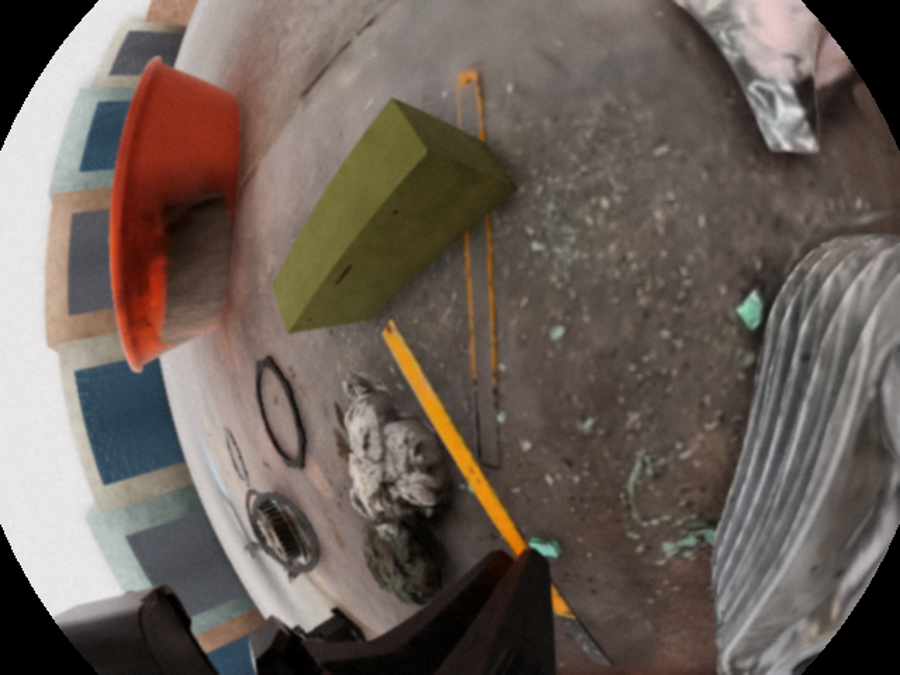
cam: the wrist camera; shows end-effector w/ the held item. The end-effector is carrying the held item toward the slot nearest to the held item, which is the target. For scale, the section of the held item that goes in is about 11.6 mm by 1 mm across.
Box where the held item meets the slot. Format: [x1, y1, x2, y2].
[270, 180, 490, 400]
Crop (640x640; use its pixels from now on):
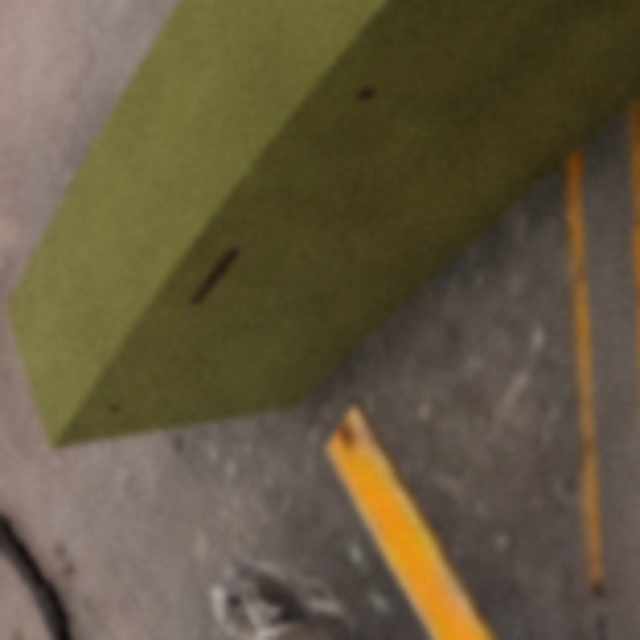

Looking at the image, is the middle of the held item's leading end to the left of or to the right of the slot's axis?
Right

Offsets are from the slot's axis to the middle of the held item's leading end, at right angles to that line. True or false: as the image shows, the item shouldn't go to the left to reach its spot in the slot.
False

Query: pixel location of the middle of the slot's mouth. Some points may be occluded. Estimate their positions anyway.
(213, 277)

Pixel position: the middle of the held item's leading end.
(341, 425)

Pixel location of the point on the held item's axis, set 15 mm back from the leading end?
(402, 533)

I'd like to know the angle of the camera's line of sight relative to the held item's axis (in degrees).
74

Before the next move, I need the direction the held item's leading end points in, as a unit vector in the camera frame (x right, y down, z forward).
[-0.51, -0.85, 0.16]

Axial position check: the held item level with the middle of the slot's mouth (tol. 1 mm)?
No

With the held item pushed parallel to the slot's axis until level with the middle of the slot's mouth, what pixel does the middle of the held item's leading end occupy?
(267, 252)
